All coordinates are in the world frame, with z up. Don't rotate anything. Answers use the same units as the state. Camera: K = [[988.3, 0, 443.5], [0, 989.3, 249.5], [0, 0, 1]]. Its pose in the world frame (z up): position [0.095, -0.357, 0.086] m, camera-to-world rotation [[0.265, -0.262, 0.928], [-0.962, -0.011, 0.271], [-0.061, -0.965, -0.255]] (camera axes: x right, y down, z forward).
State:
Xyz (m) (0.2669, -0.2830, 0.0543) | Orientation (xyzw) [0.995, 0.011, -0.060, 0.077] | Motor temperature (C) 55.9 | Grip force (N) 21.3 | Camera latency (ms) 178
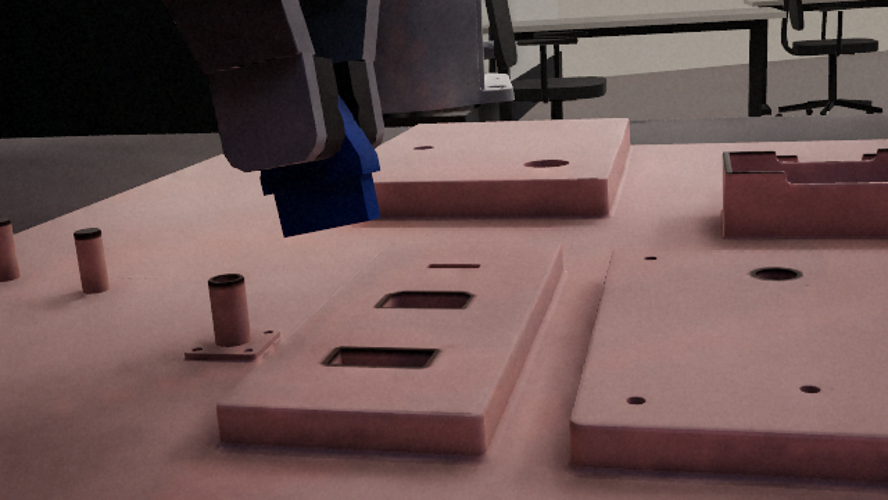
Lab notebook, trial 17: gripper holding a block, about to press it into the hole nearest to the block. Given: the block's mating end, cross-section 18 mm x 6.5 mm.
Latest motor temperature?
55.9 C

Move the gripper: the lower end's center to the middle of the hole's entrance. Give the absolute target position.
(0.2705, -0.2893, 0.0269)
